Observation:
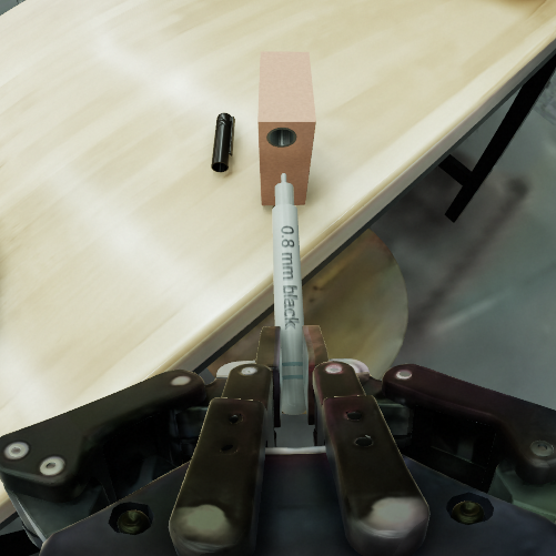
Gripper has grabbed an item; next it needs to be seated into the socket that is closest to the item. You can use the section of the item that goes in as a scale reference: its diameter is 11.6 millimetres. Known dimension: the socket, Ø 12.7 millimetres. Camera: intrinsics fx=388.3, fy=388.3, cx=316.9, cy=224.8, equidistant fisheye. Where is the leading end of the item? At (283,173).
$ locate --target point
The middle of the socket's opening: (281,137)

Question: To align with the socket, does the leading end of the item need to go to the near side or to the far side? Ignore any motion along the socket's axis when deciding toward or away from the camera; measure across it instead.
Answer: Near side
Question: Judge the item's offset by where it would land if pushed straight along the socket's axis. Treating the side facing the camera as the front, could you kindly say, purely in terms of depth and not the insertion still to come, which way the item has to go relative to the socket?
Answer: Toward the front
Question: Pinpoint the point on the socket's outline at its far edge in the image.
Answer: (281,145)
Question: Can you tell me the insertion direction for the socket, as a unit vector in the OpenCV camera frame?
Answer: [-0.07, -0.87, 0.48]
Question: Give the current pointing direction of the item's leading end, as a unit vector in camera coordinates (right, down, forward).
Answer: [-0.07, -0.88, 0.47]
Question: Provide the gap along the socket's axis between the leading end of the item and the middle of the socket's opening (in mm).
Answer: 21 mm
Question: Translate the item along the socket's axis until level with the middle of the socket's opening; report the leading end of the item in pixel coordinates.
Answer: (282,140)
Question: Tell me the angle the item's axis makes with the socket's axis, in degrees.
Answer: 0°
